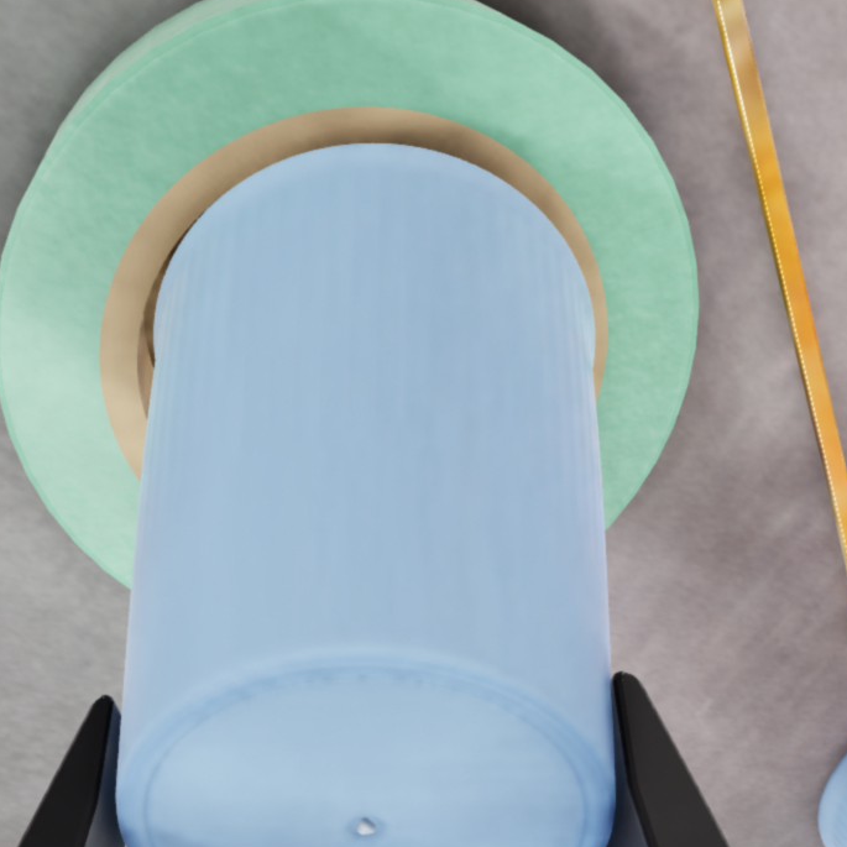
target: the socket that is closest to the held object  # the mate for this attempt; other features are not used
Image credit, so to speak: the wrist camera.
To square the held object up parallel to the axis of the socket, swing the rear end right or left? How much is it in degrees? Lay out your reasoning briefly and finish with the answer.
Leading end at (374, 356)
50 mm back along its center line: (371, 518)
If it were straight, that would be at (420, 485)
The difference has a component of 56.8 px left
At about 6.51 px/mm, that's 56.8 / 6.51 = 8.7 mm
Its rear end leans asin(8.7 / 50) = 10° that way, so its leading end points right
So: 10° right
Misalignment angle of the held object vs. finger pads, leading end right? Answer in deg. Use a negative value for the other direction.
+1
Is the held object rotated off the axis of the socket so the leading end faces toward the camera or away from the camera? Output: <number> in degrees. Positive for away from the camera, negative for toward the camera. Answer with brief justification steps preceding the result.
Leading end at (374, 356)
50 mm back along its center line: (371, 518)
If it were straight, that would be at (420, 485)
The difference has a component of 19.0 px away from the camera
At about 5.51 px/mm, that's 19.0 / 5.51 = 3.4 mm
Its rear end leans asin(3.4 / 50) = 4° that way, so its leading end points toward the camera
So: -4
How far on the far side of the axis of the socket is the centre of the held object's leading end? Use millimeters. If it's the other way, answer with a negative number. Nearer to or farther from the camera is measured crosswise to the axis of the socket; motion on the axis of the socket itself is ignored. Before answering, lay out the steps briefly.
Leading end at (374, 356), socket at (361, 369)
Gap along the axis ≈ 9.1 mm
Pushed straight in, it lands at (368, 338)
Its miss has a component of 27.5 px toward the camera
Scale that way ≈ 4.57 px/mm
Offset = 27.5 / 4.57 = 6.0 mm
So: -6.0
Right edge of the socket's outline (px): (569, 299)
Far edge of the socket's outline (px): (420, 541)
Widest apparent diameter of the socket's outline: 440 px
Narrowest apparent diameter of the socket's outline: 400 px
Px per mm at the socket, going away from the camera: 4.5
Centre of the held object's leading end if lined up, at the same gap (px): (367, 388)
